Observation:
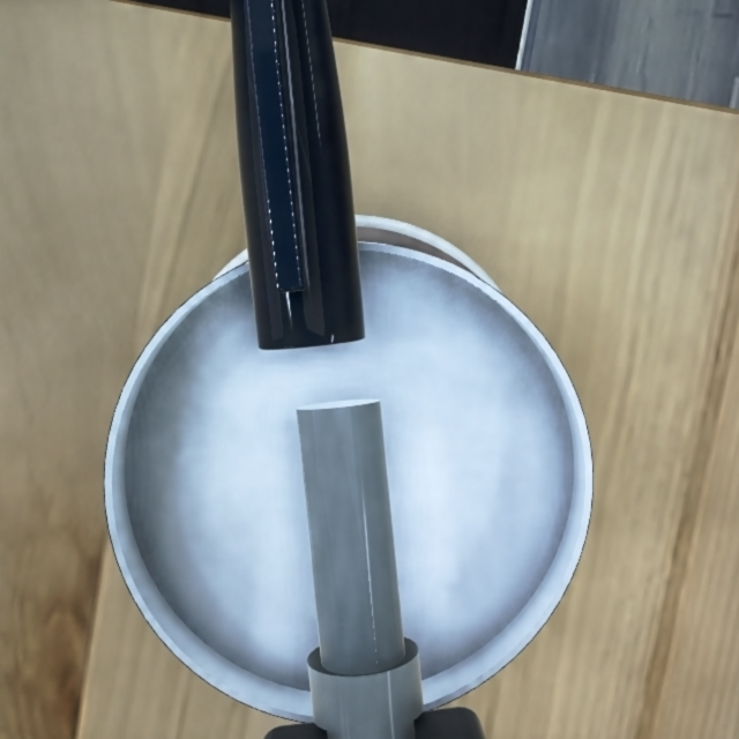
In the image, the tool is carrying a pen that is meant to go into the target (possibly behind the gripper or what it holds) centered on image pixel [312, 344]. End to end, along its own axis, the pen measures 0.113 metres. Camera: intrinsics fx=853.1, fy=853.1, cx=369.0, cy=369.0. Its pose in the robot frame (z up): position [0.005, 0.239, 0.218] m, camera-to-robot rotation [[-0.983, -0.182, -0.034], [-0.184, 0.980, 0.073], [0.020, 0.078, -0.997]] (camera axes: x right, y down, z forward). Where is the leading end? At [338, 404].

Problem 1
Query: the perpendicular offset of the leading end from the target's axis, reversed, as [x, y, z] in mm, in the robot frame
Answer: [2.4, 0.7, -9.0]
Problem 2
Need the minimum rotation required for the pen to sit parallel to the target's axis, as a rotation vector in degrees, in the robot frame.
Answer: [-2, -1, 0]
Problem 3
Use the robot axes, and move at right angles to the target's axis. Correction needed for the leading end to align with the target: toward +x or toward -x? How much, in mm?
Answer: +x, 2.4 mm
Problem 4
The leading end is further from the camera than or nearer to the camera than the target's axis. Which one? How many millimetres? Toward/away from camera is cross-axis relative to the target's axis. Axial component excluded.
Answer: Hard to tell from this view: somewhere between 16.0 mm nearer and 2.0 mm nearer. I'd look again from closer, or from another side.
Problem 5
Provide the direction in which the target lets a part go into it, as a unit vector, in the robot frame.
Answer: [0.28, -0.96, 0.00]
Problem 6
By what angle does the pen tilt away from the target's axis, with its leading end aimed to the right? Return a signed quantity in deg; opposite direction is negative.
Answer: 0
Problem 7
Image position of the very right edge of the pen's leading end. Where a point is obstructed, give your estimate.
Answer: [380, 399]
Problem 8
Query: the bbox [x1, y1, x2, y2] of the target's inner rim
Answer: [267, 340, 356, 349]
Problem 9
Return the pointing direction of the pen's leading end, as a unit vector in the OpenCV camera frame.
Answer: [-0.10, -0.99, -0.04]
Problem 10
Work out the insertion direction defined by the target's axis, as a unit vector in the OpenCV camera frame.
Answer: [-0.09, -0.99, -0.08]
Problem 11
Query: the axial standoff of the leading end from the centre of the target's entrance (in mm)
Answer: 6.1 mm
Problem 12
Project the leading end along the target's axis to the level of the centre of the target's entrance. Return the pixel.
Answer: [332, 346]
